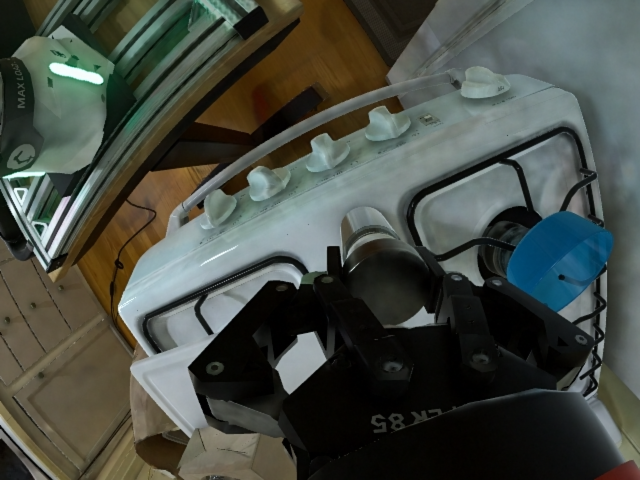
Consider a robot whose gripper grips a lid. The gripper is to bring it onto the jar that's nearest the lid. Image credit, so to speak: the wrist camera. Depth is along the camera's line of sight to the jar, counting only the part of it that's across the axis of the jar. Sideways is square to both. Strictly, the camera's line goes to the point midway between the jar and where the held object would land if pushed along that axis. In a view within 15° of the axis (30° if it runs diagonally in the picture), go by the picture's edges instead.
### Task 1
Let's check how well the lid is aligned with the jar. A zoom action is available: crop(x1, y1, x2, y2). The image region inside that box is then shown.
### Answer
crop(280, 160, 460, 340)
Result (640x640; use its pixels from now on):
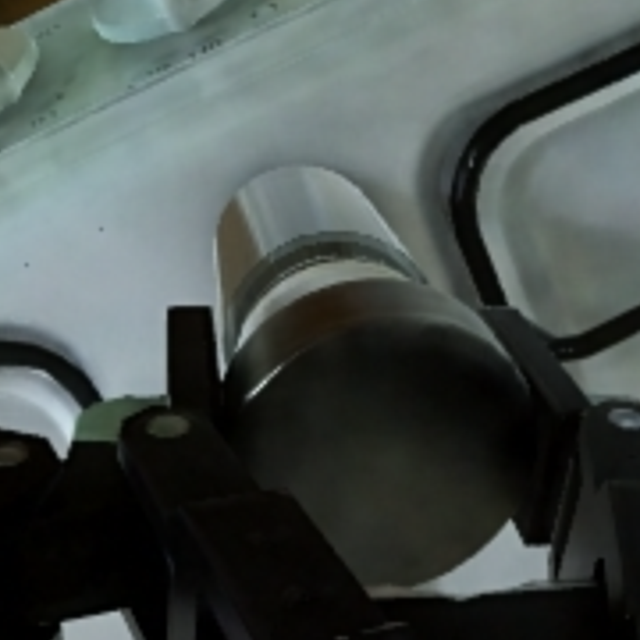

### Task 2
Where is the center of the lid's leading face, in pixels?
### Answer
[364, 417]

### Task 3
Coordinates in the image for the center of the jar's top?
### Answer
[347, 377]

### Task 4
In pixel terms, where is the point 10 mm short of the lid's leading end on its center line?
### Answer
[378, 454]

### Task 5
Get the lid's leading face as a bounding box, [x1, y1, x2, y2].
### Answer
[212, 276, 509, 541]

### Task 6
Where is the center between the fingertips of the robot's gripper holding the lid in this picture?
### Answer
[338, 356]

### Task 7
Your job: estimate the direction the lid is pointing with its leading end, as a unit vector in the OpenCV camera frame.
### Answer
[-0.01, -0.38, 0.92]

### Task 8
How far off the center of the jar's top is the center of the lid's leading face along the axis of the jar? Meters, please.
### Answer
0.0346 m

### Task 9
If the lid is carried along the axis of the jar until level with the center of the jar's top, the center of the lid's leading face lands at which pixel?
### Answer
[335, 338]

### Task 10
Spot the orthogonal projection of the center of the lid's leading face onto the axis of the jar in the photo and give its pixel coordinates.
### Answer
[377, 463]

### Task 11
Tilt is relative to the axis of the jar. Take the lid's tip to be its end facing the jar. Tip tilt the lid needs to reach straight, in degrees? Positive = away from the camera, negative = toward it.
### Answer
+7°

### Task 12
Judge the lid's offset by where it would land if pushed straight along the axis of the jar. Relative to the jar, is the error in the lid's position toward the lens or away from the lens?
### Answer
Toward the lens

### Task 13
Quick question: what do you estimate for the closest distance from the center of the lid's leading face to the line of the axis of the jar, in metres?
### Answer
0.0077 m
